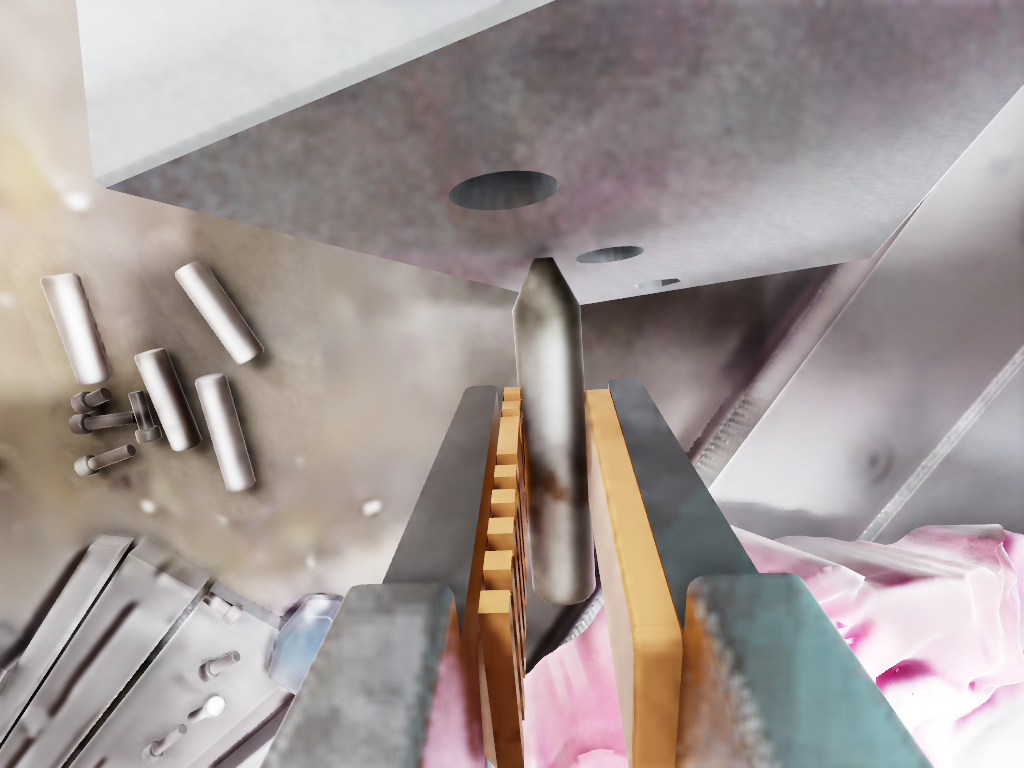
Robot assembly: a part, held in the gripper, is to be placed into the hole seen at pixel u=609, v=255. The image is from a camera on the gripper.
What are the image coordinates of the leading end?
(542, 258)

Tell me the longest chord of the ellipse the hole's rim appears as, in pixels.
70

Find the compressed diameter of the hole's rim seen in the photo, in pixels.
14

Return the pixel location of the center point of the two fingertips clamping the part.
(554, 438)

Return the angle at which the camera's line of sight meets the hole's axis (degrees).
78

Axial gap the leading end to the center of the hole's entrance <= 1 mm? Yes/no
yes

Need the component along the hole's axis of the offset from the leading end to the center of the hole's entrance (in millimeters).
0.9

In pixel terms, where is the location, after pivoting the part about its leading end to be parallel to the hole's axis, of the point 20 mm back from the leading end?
(559, 421)

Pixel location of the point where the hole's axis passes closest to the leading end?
(610, 262)

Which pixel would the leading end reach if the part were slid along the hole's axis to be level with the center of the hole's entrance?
(542, 250)

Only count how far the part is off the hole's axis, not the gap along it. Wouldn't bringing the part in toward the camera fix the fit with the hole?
No

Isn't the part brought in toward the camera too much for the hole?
Yes

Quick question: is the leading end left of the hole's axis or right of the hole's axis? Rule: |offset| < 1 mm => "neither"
left

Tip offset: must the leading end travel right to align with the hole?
yes

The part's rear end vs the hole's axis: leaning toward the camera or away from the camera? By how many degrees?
9 degrees away

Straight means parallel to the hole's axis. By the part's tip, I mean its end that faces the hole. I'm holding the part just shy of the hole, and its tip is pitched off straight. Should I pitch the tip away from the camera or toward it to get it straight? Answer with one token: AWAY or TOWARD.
AWAY

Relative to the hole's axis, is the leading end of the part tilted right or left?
right

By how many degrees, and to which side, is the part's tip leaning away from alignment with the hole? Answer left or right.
3 degrees, right

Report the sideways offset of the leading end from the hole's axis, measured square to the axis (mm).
11.4
